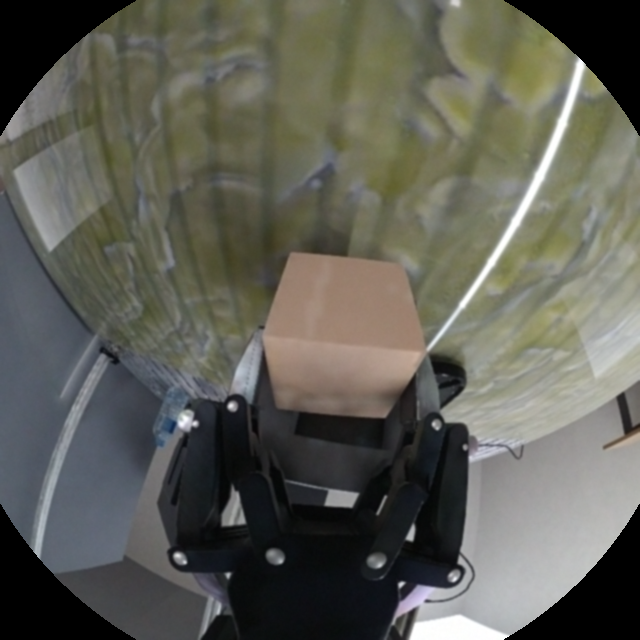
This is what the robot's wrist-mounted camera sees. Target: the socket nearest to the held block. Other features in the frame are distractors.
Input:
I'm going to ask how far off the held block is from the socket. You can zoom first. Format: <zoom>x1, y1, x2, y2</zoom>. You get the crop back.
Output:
<zoom>150, 220, 410, 480</zoom>
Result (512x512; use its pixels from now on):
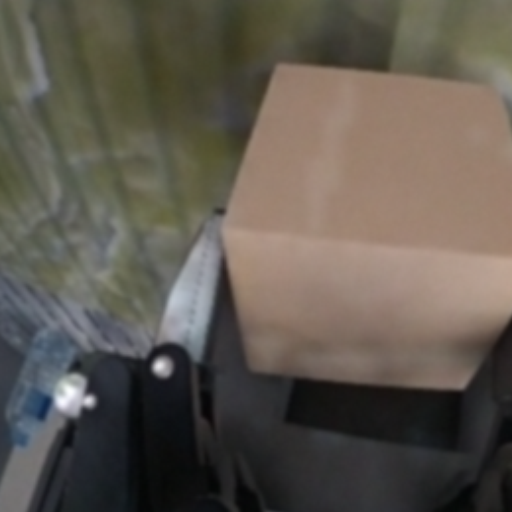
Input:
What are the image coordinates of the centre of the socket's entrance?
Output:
(396, 344)
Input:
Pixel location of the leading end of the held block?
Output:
(363, 295)
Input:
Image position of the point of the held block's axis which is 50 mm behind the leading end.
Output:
(383, 177)
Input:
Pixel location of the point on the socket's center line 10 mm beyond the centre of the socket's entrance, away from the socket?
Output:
(402, 331)
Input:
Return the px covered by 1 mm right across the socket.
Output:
3.3
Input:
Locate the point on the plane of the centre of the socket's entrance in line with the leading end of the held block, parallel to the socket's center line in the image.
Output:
(361, 302)
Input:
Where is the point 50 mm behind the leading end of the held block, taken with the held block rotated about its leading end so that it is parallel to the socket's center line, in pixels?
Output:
(384, 194)
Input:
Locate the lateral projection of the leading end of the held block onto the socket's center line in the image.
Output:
(399, 338)
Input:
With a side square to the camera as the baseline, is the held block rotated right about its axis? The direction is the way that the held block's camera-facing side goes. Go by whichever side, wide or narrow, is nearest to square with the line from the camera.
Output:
yes
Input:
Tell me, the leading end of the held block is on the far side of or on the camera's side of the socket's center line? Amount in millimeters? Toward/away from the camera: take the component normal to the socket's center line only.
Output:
far side, 10.3 mm
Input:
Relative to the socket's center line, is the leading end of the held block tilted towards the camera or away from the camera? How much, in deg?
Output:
towards, 6°
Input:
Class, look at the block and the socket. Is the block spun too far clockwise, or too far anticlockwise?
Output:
anticlockwise
